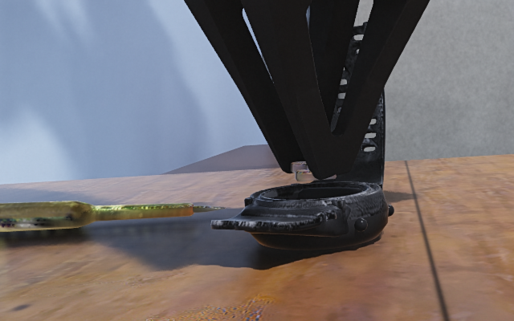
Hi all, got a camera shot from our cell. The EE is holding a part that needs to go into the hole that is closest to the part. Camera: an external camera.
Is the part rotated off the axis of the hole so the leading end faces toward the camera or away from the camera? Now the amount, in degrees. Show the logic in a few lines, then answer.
If it were straight, the part would be seen about 83° from end-on
It's seen about 75° from end-on
Its back end leans 83 - 75 = 8° toward the camera, so its leading end points away from the camera
Answer: 8 degrees away

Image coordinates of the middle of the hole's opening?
(314, 190)

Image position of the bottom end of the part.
(311, 175)

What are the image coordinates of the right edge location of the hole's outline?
(367, 187)

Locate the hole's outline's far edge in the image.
(314, 184)

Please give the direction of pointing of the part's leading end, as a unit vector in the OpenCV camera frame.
[0.01, 0.97, 0.24]

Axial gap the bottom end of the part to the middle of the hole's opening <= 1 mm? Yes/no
No

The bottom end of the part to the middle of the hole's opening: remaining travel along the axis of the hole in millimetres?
5.3 mm
